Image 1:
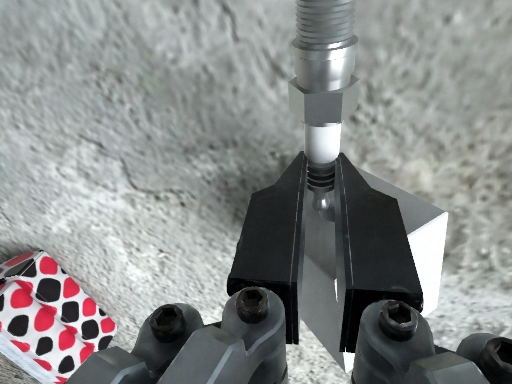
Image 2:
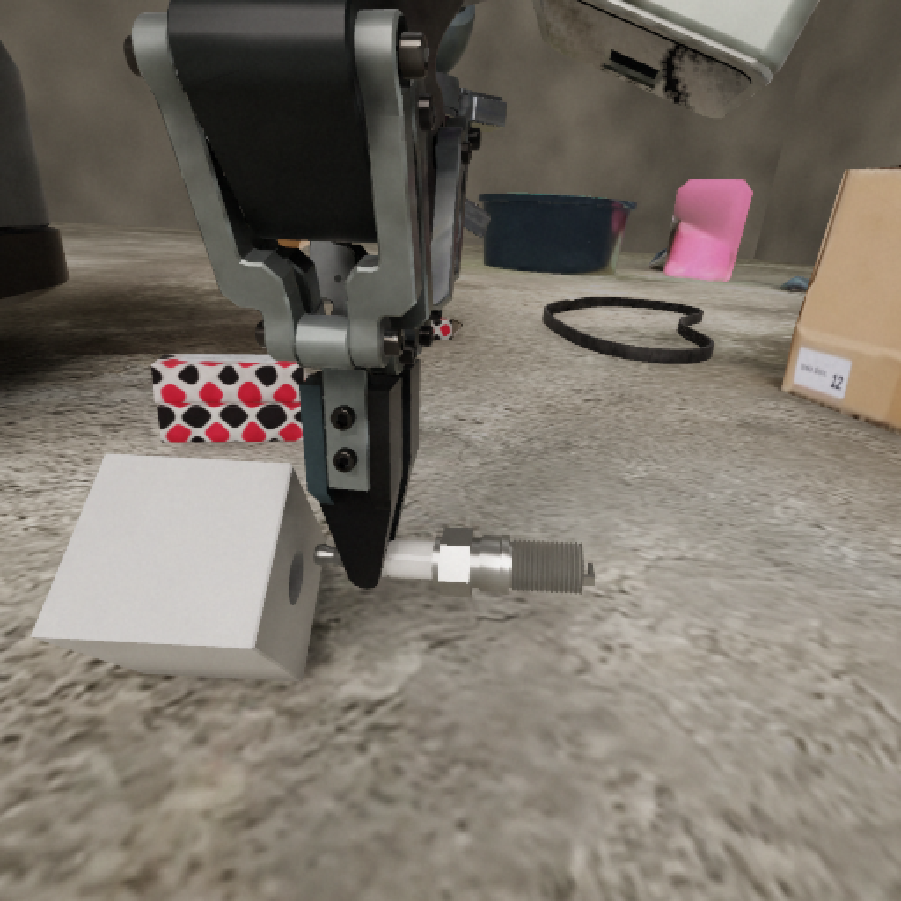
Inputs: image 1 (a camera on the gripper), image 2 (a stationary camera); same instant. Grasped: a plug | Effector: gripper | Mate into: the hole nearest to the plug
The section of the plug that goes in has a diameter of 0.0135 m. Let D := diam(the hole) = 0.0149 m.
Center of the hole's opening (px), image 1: [340, 208]
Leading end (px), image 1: [320, 205]
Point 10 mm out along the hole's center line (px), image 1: [338, 185]
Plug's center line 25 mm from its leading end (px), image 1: [321, 142]
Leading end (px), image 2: [317, 554]
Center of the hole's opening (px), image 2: [296, 577]
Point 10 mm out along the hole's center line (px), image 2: [332, 579]
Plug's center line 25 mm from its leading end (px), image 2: [403, 559]
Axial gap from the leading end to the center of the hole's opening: 4.4 mm
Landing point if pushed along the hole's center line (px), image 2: [302, 553]
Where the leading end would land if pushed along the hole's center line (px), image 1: [321, 215]
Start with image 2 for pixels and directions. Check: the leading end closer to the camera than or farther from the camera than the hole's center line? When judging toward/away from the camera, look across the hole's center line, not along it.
Farther
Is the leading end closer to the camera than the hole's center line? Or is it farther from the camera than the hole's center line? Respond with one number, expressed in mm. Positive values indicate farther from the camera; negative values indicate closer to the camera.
3.4
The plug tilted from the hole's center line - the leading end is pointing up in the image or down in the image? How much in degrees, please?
0.1 deg up
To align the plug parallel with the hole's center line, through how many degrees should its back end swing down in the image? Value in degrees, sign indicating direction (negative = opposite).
-0.1
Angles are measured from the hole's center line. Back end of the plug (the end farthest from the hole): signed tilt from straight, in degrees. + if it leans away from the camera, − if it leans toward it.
-8.6°
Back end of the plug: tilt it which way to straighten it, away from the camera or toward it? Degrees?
Away from the camera, 8.6°
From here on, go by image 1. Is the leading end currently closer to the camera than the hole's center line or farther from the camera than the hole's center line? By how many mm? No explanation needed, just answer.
3.0 mm closer
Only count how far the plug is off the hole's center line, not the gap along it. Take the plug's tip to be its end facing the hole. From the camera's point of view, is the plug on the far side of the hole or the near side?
The near side
